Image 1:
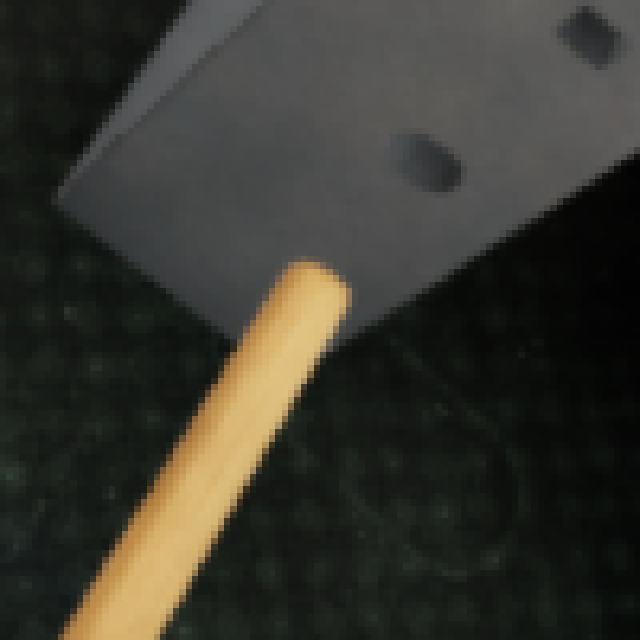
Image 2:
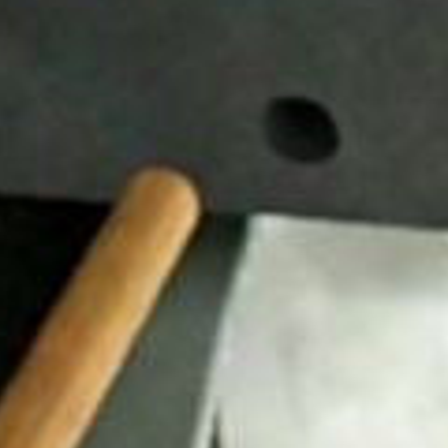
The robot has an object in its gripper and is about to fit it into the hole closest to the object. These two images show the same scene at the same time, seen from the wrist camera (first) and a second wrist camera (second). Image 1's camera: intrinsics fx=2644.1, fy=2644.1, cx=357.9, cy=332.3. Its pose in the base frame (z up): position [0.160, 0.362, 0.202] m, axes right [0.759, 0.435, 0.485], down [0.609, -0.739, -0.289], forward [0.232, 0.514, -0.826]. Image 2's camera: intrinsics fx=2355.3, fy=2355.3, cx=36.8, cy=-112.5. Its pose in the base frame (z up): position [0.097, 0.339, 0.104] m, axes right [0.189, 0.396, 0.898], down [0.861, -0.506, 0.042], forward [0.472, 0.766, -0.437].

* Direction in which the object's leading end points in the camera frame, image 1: [0.43, -0.74, 0.52]
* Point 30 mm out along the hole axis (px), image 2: (159, 394)
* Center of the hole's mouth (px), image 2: (299, 130)
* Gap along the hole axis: 9 mm
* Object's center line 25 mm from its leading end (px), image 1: (167, 539)
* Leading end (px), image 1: (321, 279)
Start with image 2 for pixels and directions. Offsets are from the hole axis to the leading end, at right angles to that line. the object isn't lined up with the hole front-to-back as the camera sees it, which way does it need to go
forward, toward the camera
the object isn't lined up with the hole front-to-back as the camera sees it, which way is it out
back, away from the camera
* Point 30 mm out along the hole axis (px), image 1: (240, 469)
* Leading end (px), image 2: (167, 190)
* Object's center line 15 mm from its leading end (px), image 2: (93, 322)
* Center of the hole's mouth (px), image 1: (424, 162)
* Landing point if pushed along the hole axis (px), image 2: (209, 119)
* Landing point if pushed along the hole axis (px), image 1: (373, 193)
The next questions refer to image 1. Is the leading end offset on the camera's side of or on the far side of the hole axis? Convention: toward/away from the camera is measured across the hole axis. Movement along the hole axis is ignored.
Far side
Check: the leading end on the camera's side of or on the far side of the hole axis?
Far side
